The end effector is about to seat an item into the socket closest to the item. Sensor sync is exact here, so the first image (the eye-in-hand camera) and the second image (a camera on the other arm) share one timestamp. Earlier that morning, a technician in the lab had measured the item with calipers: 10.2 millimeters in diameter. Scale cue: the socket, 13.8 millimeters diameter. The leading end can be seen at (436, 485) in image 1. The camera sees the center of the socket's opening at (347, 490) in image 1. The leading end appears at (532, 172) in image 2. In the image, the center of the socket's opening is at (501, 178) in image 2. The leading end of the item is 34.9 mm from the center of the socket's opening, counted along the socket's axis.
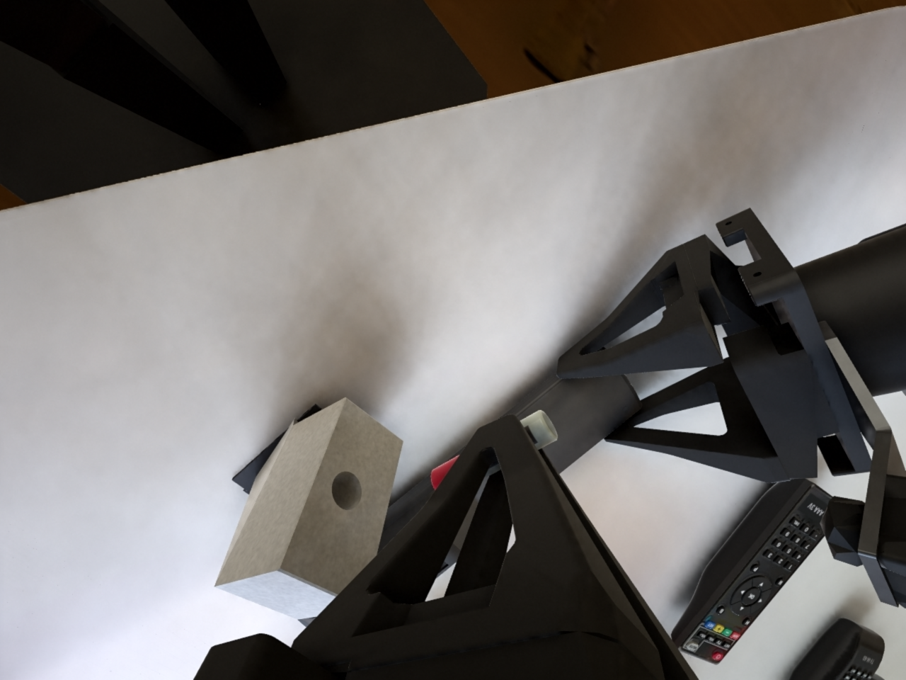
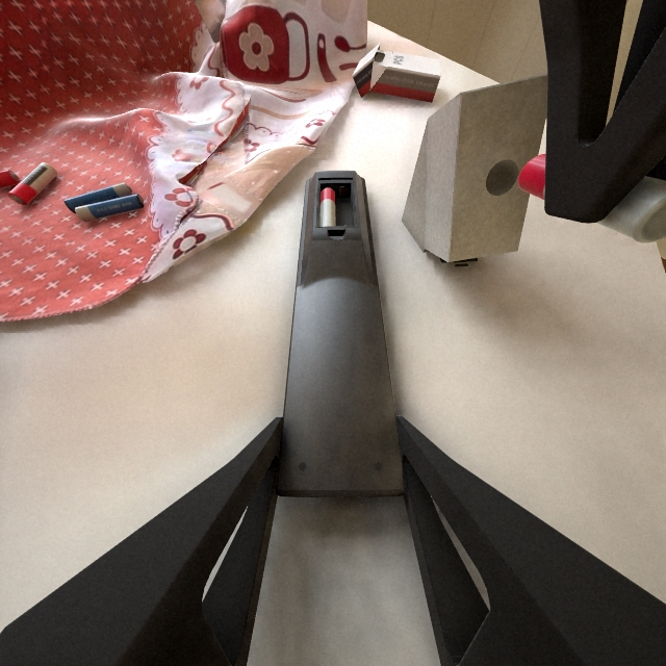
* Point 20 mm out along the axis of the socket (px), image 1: (384, 476)
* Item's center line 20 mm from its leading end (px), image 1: (485, 459)
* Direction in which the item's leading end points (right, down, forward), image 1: [-0.80, 0.53, 0.28]
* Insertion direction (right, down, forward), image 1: [-0.77, 0.41, 0.48]
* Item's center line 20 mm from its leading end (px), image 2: (578, 187)
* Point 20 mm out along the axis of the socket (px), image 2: (533, 175)
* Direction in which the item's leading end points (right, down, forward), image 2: [0.00, -0.69, 0.73]
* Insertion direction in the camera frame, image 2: [0.00, -0.50, 0.86]
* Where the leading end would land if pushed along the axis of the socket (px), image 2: (477, 178)
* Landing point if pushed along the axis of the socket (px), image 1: (367, 508)
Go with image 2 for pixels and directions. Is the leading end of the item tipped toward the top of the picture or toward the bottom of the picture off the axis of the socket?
Up
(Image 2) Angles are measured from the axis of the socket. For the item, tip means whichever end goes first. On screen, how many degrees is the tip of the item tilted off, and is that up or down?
13°, up
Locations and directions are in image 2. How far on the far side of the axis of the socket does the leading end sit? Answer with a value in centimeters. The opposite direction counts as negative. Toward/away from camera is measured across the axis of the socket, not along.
-1.1
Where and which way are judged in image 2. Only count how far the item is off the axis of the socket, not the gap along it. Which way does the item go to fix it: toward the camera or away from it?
Away from the camera, 11 mm.
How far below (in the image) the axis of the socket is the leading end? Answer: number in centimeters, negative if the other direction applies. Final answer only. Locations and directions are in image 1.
0.8
